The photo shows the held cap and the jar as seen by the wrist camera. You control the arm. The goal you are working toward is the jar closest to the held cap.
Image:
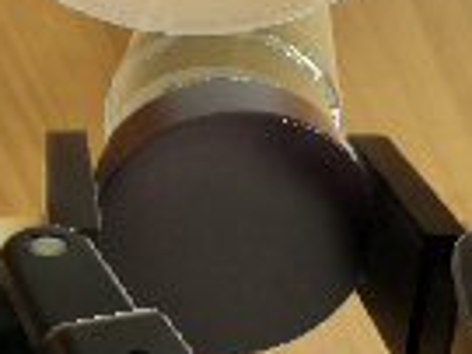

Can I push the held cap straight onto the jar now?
No. Tilt the held cap's rear end 11° left and 5° to the far side, pivoting on its leading end. Shift the held cap 2.3 mm to the near side. Then push it straight on.
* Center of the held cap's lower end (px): (219, 202)
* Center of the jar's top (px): (218, 167)
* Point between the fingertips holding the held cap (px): (212, 182)
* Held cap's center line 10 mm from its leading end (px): (230, 236)
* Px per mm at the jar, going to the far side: 5.0
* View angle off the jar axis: 34°
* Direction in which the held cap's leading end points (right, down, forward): [-0.03, -0.42, 0.91]
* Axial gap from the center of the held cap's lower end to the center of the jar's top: 6.6 mm
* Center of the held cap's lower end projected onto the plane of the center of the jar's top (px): (221, 178)
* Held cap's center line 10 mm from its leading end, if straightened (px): (217, 240)
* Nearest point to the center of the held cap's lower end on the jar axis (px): (217, 190)
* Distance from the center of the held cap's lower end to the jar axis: 2.4 mm
